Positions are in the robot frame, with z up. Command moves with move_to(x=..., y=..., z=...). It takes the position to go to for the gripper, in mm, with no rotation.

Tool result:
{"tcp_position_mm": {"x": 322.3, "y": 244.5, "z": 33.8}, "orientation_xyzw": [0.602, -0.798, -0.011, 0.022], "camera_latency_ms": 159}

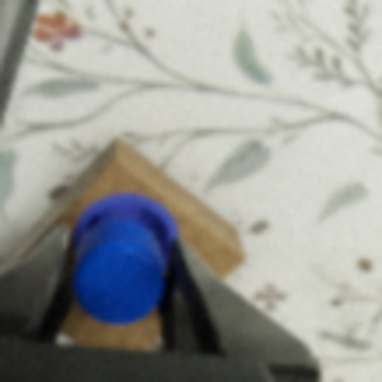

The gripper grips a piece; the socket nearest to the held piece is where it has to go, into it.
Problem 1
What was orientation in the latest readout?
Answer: [0.602, -0.798, -0.011, 0.022]
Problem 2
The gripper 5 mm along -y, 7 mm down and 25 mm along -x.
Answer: move_to(x=297.3, y=239.5, z=26.8)
